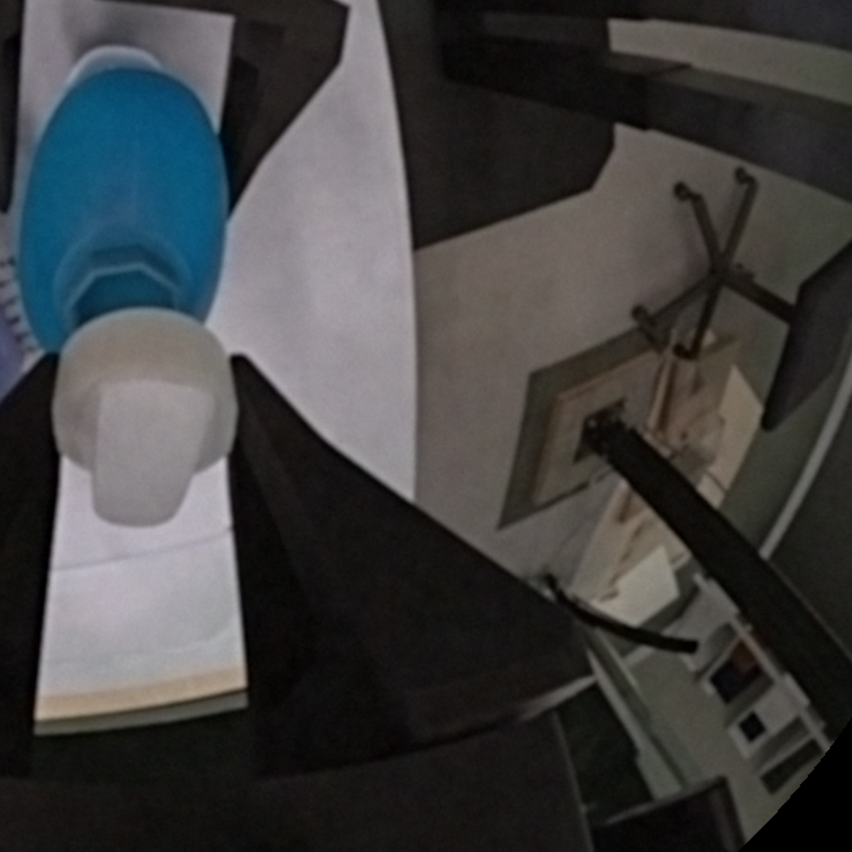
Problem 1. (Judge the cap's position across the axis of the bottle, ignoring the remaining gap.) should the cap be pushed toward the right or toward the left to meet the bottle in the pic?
toward the left

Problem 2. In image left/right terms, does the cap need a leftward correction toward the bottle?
Yes

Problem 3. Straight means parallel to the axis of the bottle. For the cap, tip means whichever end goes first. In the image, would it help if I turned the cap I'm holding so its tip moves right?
No

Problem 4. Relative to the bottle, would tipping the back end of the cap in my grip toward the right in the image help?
Yes

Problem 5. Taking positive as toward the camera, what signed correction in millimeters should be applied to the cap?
+2.9 mm

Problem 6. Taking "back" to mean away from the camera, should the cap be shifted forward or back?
forward

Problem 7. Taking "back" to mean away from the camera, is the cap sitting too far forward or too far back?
too far back

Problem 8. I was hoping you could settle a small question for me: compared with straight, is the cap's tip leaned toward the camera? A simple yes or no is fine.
Yes

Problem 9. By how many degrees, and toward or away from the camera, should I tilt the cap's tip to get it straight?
12 degrees, away from the camera.
